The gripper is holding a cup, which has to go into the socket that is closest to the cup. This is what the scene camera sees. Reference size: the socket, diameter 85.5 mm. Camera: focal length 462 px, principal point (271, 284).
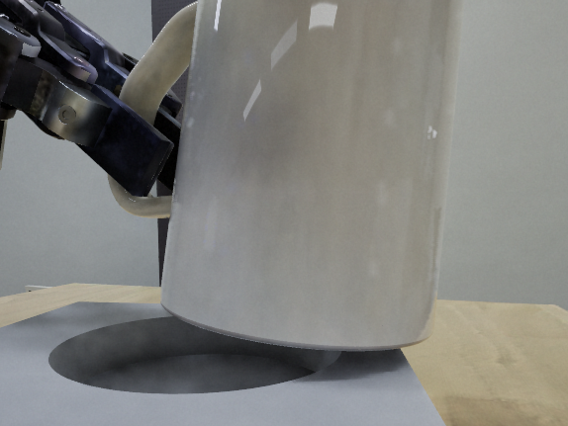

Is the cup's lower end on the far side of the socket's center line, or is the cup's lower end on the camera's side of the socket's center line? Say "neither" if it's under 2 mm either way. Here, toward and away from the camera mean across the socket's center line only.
far side
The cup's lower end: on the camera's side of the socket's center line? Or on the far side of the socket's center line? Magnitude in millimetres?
far side, 5 mm
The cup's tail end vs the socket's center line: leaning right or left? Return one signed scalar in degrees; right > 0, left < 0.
+6
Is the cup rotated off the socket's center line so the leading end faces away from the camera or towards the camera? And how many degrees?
away, 2°
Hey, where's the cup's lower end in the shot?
(294, 310)
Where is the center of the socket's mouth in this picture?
(201, 342)
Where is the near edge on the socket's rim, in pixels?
(181, 394)
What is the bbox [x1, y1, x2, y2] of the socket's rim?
[48, 314, 341, 393]
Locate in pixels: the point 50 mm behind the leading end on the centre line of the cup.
(312, 150)
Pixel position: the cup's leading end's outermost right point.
(423, 321)
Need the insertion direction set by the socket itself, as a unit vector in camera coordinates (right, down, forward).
[0.00, 0.99, 0.14]
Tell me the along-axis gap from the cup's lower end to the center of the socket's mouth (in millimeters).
9 mm
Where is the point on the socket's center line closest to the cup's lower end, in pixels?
(201, 314)
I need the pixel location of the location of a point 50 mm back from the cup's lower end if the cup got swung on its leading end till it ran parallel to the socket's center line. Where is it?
(296, 149)
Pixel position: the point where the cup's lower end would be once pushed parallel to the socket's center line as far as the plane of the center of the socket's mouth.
(294, 337)
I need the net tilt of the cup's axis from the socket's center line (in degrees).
6°
